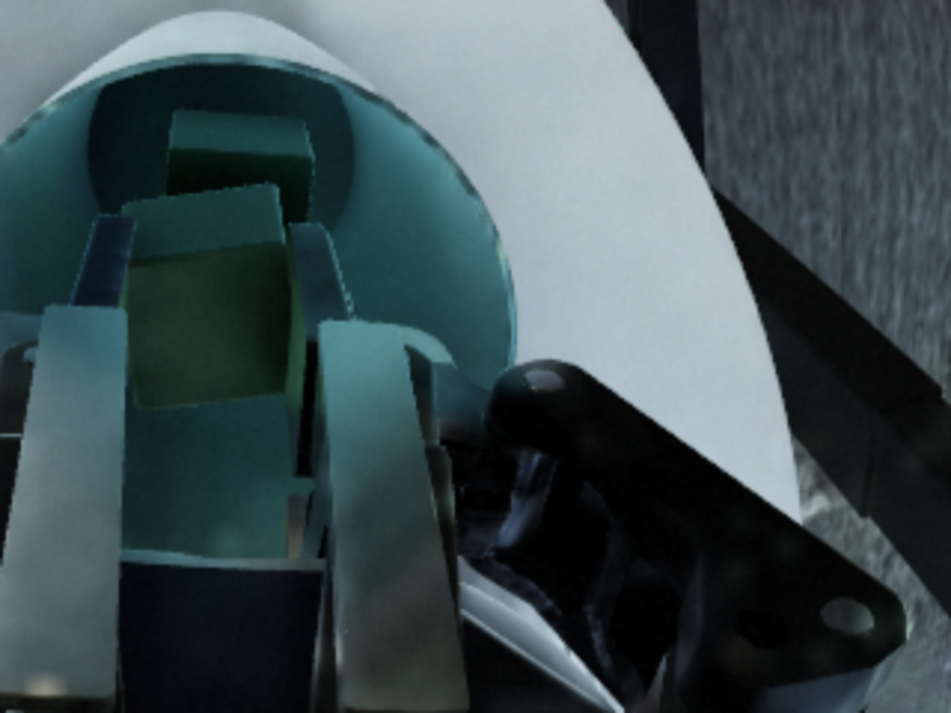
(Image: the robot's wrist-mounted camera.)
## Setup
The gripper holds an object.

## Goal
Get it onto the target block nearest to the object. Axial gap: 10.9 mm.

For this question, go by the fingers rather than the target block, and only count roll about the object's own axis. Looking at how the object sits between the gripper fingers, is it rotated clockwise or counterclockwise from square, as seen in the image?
Counterclockwise
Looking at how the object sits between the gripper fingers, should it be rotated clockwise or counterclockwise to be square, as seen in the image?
Clockwise
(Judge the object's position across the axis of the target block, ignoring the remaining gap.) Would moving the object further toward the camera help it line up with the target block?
Yes
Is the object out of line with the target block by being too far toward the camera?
No
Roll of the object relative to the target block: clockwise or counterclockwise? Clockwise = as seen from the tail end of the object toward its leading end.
Counterclockwise
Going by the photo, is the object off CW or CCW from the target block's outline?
It's off 13° CCW.
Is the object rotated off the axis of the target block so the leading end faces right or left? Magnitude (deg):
0°
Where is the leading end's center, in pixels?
(209, 261)
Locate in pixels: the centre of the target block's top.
(235, 222)
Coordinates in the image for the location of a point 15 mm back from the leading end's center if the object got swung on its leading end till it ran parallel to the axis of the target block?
(209, 300)
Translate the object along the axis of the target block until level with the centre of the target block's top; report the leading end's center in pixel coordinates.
(209, 236)
